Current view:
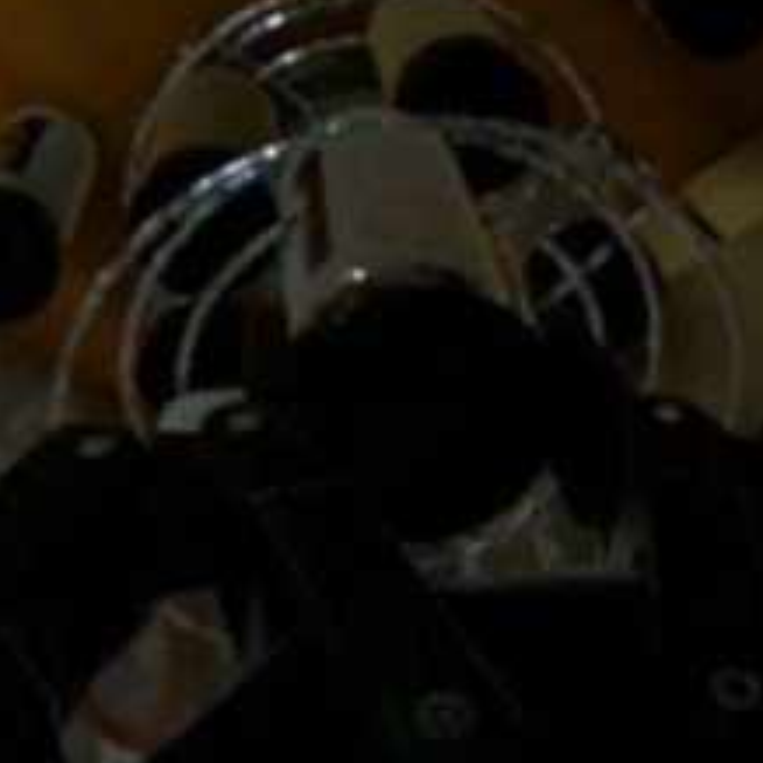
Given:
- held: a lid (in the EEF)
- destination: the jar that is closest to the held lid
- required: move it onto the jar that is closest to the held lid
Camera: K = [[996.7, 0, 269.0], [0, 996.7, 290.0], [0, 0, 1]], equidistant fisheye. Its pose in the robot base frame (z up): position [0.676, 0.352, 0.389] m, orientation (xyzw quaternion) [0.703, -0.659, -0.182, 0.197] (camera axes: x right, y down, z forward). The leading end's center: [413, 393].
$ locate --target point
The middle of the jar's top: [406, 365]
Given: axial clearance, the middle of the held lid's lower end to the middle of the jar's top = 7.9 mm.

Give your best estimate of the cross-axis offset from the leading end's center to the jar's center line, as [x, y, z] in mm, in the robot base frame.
[0.4, 0.5, 0.0]
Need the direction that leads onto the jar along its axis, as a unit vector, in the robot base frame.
[0.00, 0.00, -1.00]
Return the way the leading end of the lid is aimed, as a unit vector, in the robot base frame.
[-0.24, -0.02, -0.97]
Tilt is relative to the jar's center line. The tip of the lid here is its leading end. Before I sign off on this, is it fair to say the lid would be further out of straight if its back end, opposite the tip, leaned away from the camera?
No
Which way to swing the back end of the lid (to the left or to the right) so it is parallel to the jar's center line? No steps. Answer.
Left
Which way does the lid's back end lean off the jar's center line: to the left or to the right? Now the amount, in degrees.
3.3° right
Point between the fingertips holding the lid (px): [408, 355]
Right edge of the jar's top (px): [522, 340]
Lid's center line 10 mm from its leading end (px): [422, 417]
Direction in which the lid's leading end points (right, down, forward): [0.00, -0.29, 0.96]
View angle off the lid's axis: 24.3°
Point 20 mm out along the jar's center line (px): [420, 437]
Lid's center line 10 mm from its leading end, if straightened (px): [421, 430]
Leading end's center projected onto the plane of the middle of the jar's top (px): [408, 366]
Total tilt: 14.2°
